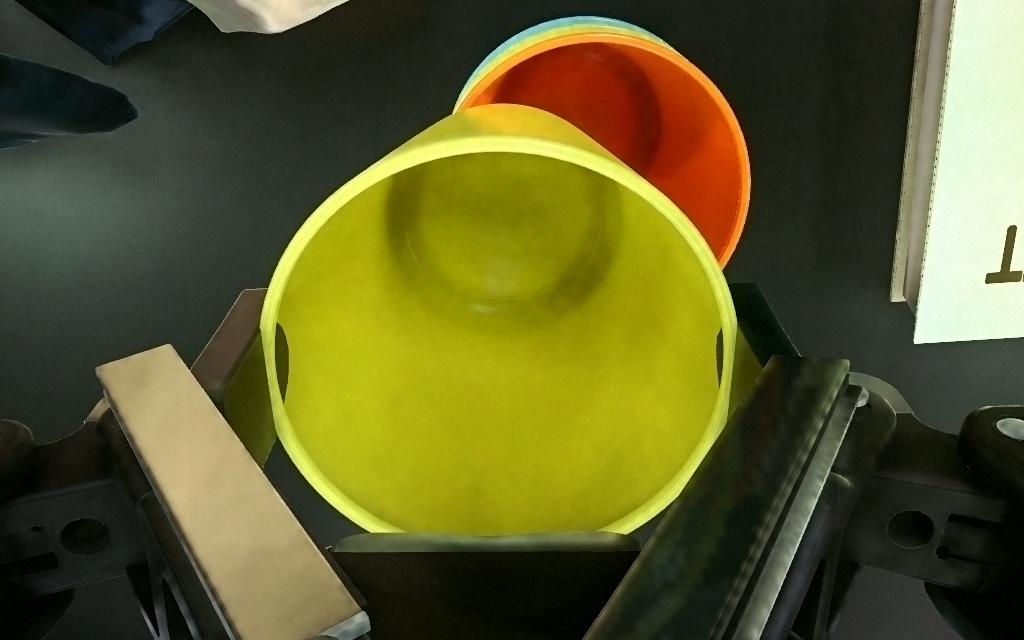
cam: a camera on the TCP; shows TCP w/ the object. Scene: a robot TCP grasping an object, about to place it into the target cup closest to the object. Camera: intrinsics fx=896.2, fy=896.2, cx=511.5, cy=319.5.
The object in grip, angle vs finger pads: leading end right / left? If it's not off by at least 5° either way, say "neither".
neither
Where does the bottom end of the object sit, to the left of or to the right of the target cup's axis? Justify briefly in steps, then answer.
Leading end at [503, 216], target cup at [591, 197]
Gap along the axis ≈ 0.8 mm
Pushed straight in, it lands at [503, 215]
Its miss has a component of 88.8 px left
Scale that way ≈ 4.07 px/mm
Offset = 88.8 / 4.07 = 21.8 mm
Final answer: Left
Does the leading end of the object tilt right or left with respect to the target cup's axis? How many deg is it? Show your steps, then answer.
Leading end at [503, 216]
50 mm back along its center line: [501, 295]
If it were straight, that would be at [499, 292]
The difference has a component of 1.8 px right
At about 5.1 px/mm, that's 1.8 / 5.1 = 0.4 mm
Its back end leans asin(0.4 / 50) = 0° that way
Final answer: 0°
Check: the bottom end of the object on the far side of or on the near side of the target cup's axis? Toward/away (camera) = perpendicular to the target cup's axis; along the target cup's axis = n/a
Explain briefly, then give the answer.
Leading end at [503, 216], target cup at [591, 197]
Gap along the axis ≈ 0.8 mm
Pushed straight in, it lands at [503, 215]
Its miss has a component of 8.9 px to the far side
Scale that way ≈ 3.92 px/mm
Offset = 8.9 / 3.92 = 2.3 mm
Final answer: Far side
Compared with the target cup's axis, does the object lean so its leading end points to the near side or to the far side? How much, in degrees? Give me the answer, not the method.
Near side, 1°
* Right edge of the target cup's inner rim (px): [742, 182]
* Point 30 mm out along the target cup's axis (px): [601, 236]
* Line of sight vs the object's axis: 18°
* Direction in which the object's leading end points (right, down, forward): [0.00, -0.41, 0.91]
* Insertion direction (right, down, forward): [0.01, -0.40, 0.91]
